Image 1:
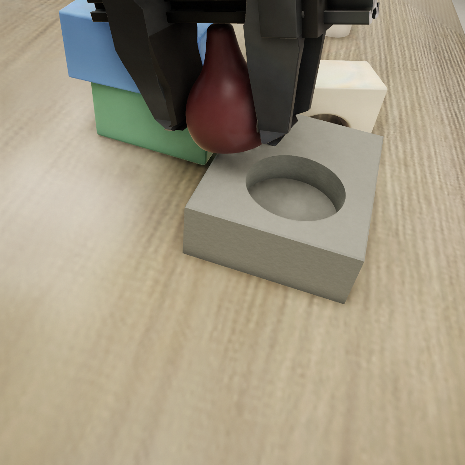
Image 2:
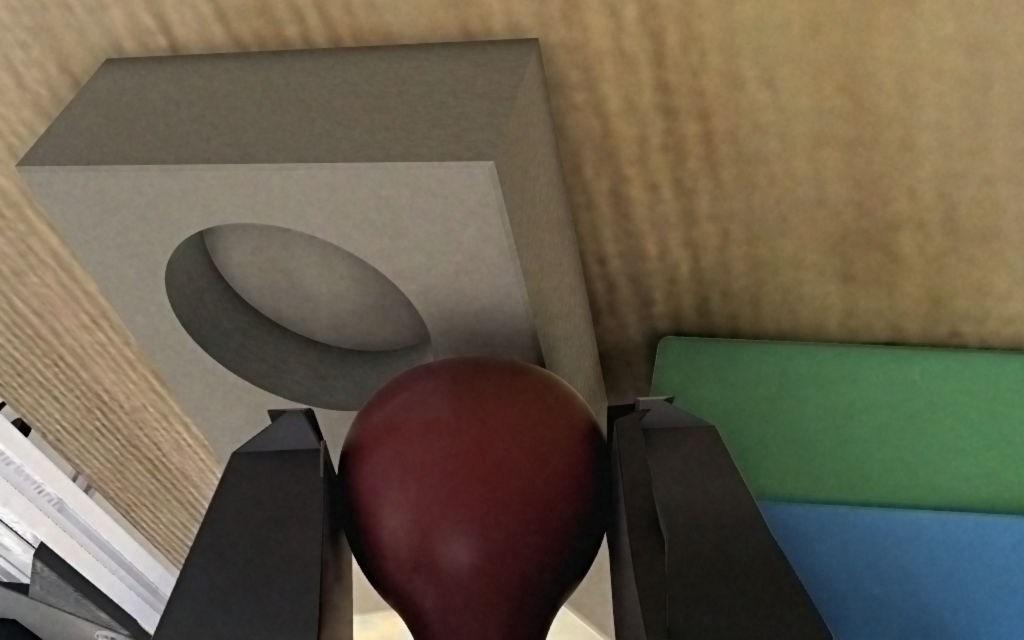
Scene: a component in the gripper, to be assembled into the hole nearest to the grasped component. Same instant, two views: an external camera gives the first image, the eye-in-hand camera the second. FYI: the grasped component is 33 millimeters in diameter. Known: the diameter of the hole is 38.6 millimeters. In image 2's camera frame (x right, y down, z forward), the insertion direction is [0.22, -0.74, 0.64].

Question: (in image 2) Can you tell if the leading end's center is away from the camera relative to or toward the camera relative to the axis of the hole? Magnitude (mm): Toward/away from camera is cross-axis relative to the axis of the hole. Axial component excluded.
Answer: Toward, 10 mm
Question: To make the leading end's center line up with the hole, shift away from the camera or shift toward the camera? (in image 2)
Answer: Away
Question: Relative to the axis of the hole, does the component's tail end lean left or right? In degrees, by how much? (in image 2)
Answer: Right, 16 deg
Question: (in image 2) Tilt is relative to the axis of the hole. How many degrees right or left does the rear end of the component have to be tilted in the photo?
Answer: 16° left.
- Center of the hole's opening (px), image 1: (295, 185)
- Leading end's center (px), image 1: (233, 136)
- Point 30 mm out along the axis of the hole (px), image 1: (313, 117)
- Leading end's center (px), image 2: (473, 421)
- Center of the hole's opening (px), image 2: (298, 326)
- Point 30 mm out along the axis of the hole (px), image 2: (209, 512)
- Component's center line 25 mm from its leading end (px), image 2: (480, 612)
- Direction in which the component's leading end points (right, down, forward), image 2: [-0.05, -0.78, 0.62]
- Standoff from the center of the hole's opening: 11 mm
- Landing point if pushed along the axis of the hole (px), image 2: (494, 353)
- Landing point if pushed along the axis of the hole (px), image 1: (230, 160)
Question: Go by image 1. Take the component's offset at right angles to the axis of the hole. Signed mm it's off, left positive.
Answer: 27 mm
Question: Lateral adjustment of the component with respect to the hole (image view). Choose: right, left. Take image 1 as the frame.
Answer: Right
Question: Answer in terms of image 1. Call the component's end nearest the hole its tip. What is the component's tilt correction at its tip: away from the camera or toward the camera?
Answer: The tip needs 7° away from the camera.
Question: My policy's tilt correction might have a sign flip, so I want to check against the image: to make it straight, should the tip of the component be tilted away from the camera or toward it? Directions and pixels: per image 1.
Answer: The tip should be tilted away from the camera.
